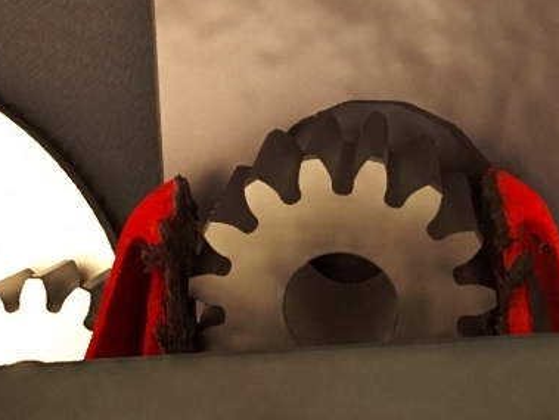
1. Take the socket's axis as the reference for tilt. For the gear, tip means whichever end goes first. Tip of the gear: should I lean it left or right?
Left.
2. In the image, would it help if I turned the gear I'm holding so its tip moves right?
No
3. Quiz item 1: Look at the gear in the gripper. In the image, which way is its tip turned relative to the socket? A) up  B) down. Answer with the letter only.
A
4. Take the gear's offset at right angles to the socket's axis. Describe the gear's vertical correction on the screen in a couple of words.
Move it down
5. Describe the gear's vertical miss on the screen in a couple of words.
Too far up
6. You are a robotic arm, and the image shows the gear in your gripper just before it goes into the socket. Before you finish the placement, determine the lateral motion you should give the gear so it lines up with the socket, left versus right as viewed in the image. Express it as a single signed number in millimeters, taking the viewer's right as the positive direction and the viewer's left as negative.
+4.8 mm
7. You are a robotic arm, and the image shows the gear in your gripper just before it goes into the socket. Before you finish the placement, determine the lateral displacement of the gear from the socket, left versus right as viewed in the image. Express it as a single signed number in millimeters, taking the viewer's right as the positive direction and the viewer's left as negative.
-4.8 mm
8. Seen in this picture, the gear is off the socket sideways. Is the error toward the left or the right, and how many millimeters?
Toward the left, 4.8 mm
